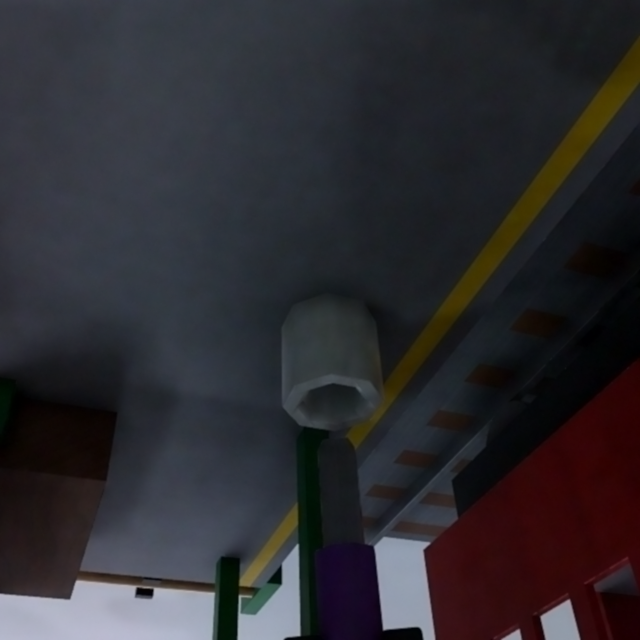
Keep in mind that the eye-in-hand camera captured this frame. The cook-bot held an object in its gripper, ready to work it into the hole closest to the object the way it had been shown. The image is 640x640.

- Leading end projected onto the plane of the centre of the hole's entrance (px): [334, 402]
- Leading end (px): [336, 443]
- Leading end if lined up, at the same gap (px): [336, 444]
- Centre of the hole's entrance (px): [333, 404]
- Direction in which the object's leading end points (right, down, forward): [-0.06, -0.82, 0.57]
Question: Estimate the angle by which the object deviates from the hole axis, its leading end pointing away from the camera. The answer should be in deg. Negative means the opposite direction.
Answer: -5
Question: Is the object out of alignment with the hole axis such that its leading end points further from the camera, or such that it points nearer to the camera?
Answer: Nearer
